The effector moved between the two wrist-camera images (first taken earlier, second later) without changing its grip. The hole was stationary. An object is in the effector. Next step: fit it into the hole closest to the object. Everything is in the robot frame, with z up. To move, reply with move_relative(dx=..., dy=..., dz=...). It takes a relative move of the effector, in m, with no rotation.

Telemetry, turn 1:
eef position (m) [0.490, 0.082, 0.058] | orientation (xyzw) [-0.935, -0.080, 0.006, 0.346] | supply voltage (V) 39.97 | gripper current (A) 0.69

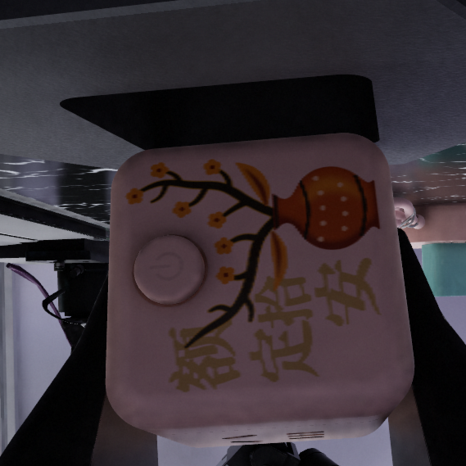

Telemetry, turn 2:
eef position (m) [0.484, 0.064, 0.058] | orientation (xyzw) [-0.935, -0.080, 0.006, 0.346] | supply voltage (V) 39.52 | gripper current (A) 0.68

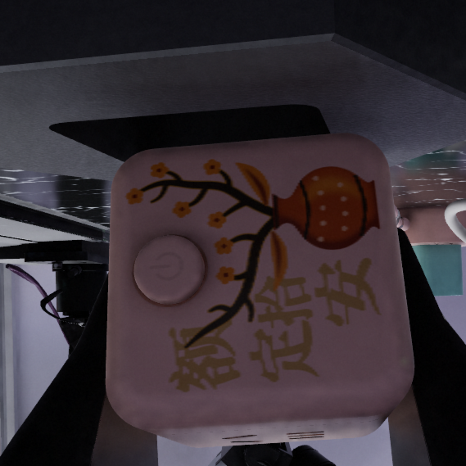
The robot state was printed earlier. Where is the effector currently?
[0.484, 0.064, 0.058]
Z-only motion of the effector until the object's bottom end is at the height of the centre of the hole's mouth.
move_relative(dx=0.000, dy=0.000, dz=-0.012)
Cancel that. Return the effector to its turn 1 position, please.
move_relative(dx=0.006, dy=0.018, dz=0.000)
